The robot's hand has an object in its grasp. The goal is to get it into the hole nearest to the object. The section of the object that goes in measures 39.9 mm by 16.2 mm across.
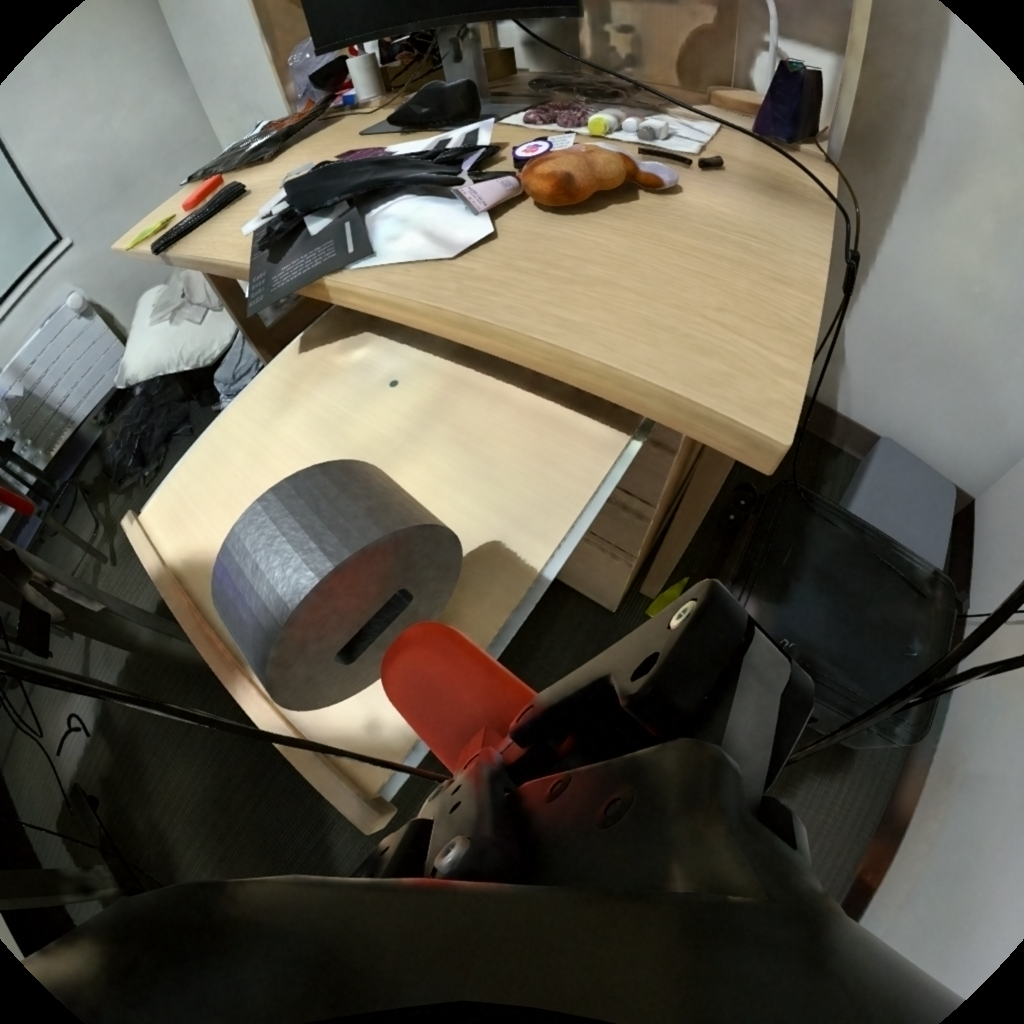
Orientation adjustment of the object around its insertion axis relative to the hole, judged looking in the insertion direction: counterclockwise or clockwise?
clockwise

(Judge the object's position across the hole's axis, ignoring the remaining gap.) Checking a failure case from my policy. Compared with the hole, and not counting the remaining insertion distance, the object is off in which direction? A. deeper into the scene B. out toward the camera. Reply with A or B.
B
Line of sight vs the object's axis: 67 deg

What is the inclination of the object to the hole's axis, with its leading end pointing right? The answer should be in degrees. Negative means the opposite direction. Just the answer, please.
0
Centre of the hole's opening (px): [374, 628]
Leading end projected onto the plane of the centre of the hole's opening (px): [380, 619]

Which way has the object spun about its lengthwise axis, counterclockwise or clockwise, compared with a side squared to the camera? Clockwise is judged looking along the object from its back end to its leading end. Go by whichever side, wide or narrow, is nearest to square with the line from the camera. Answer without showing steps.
Counterclockwise
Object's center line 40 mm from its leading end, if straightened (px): [474, 713]
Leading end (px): [400, 641]
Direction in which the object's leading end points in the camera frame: [-0.73, -0.56, 0.40]
